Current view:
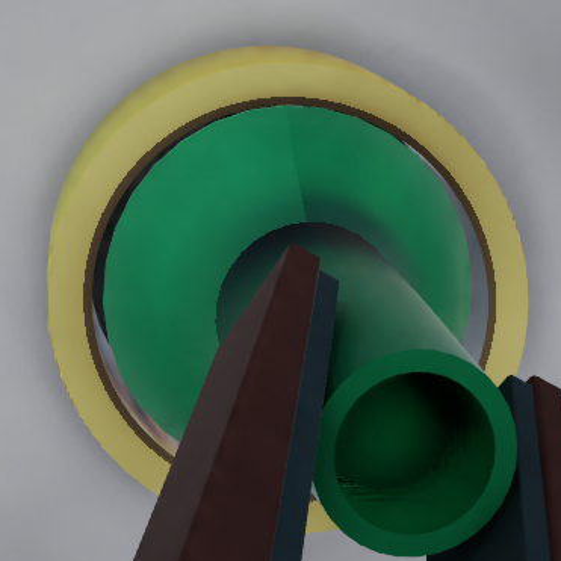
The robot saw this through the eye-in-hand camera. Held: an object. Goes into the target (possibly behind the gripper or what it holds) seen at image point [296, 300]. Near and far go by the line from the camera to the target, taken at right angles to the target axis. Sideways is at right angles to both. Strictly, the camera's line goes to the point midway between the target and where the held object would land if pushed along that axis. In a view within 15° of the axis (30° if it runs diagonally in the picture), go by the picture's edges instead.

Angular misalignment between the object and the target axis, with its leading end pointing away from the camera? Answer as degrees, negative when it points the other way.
2
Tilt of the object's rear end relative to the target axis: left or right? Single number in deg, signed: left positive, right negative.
-2
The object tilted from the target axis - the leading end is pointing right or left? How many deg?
2° left
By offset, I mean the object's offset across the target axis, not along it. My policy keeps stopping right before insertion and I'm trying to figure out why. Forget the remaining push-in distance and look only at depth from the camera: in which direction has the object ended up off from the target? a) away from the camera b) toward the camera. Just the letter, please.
b
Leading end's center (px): x=288, y=288
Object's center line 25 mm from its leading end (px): x=310, y=319
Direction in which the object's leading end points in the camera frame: [-0.12, -0.04, 0.99]
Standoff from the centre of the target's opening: 5.7 mm
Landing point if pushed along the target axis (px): x=284, y=281
